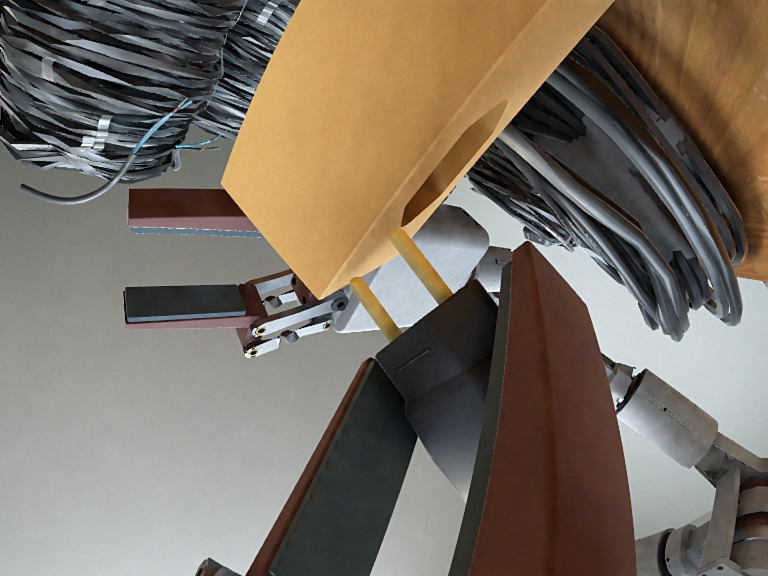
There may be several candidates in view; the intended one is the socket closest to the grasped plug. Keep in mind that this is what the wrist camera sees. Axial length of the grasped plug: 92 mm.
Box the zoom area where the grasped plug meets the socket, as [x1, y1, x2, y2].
[120, 10, 550, 440]
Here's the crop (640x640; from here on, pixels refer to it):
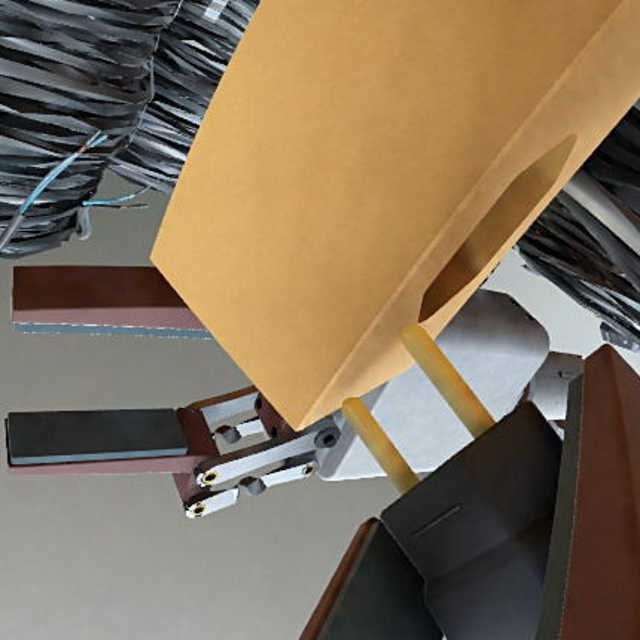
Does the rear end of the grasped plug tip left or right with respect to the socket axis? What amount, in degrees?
left, 6 deg
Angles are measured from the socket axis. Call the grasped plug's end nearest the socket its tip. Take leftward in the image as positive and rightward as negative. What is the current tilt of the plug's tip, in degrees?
-6°
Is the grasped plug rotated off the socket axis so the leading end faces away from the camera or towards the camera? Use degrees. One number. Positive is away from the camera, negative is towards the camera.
3
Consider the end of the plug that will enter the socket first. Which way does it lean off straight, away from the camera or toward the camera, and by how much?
Away from the camera, 3°
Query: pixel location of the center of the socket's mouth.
(494, 233)
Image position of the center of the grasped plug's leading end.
(374, 366)
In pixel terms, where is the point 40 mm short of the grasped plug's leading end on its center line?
(531, 578)
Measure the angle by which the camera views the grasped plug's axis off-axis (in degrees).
76 deg
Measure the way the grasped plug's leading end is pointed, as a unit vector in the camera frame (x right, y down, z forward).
[-0.59, -0.79, 0.16]
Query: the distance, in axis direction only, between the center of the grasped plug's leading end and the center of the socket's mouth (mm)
2.3 mm
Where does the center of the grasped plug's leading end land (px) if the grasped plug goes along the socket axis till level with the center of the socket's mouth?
(364, 356)
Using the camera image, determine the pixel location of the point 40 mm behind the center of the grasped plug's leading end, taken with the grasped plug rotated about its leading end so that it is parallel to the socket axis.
(553, 557)
